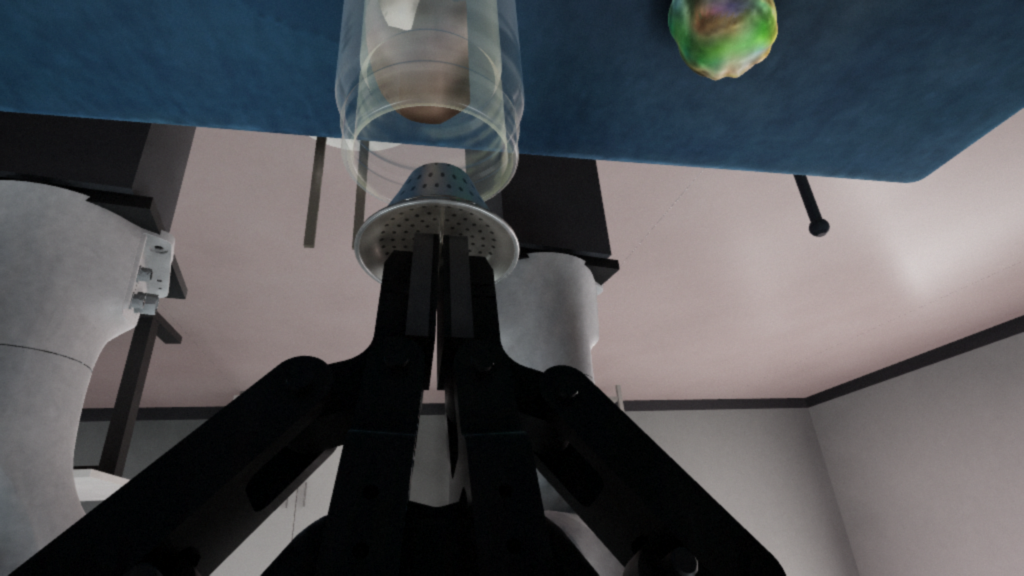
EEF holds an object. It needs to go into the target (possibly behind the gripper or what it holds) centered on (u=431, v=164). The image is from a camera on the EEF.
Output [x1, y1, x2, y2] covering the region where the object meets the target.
[220, 60, 560, 400]
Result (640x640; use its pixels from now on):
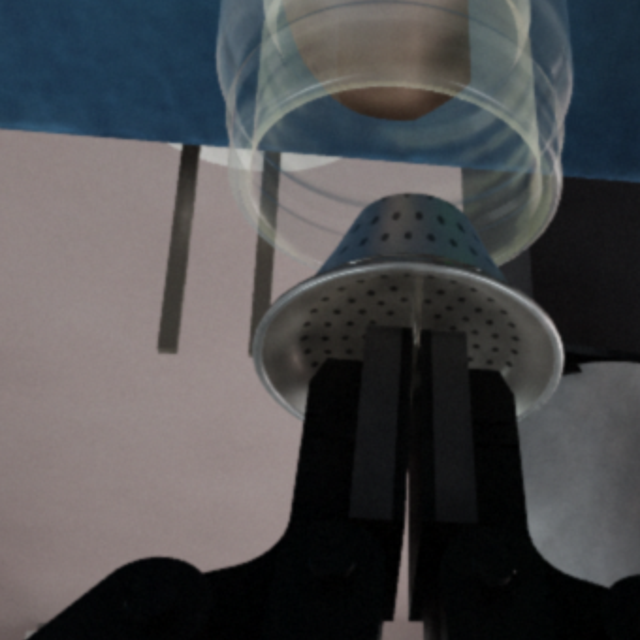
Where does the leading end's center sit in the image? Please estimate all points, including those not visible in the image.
(414, 237)
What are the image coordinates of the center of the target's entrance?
(399, 196)
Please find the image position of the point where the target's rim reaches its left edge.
(249, 191)
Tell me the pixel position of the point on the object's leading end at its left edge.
(349, 234)
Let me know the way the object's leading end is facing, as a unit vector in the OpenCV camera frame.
[-0.06, -0.84, 0.54]
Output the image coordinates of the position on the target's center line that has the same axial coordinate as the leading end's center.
(398, 235)
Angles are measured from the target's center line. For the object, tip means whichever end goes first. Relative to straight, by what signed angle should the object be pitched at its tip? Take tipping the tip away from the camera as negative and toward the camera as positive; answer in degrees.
+7.0°
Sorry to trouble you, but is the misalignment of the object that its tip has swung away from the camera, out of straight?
Yes
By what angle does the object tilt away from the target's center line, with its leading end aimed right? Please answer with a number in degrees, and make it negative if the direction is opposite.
1.3
